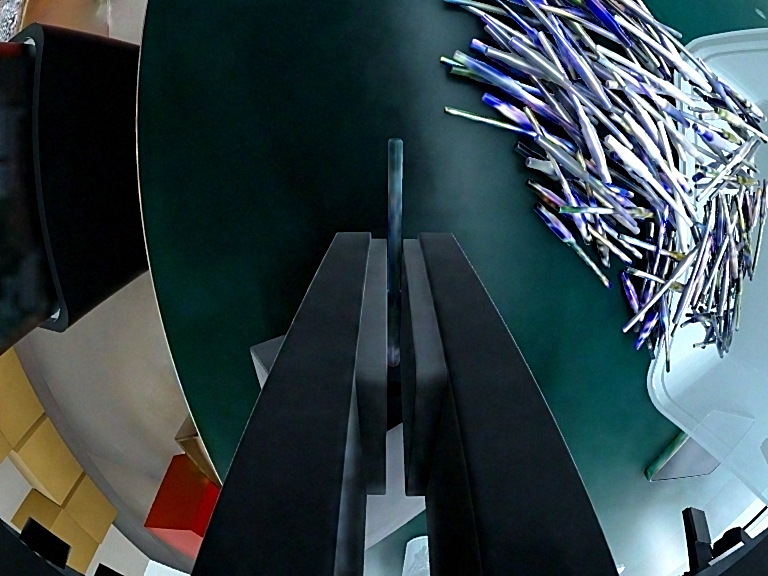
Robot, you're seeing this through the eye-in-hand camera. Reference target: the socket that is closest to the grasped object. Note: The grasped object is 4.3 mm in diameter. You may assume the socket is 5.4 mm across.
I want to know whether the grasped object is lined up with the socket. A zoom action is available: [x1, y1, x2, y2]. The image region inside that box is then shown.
[280, 180, 510, 410]
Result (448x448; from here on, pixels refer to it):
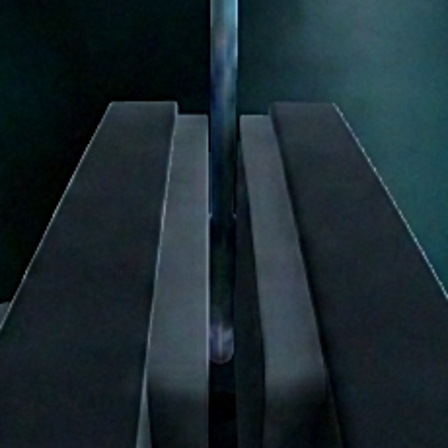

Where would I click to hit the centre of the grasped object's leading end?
[220, 355]

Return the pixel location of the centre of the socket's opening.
[221, 406]

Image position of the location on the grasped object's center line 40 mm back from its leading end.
[223, 48]

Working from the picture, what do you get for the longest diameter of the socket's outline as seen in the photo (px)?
46 px

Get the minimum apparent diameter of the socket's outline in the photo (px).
30 px

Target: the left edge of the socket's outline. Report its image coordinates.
[197, 407]

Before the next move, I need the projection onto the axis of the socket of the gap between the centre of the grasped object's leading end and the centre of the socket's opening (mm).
2.0 mm

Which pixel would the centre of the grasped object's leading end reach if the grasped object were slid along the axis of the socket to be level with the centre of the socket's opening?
[220, 368]

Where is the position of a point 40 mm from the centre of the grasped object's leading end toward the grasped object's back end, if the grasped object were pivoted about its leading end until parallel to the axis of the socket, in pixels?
[211, 20]

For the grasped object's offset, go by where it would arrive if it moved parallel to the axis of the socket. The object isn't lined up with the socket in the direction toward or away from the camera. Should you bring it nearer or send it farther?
Nearer

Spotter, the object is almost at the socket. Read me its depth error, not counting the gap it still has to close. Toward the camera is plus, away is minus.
-7.3 mm

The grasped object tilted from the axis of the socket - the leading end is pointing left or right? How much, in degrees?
left, 1°

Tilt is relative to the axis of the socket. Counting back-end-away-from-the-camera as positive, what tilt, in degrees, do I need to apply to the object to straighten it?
14 degrees

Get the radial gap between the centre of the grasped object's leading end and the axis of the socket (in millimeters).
7.3 mm
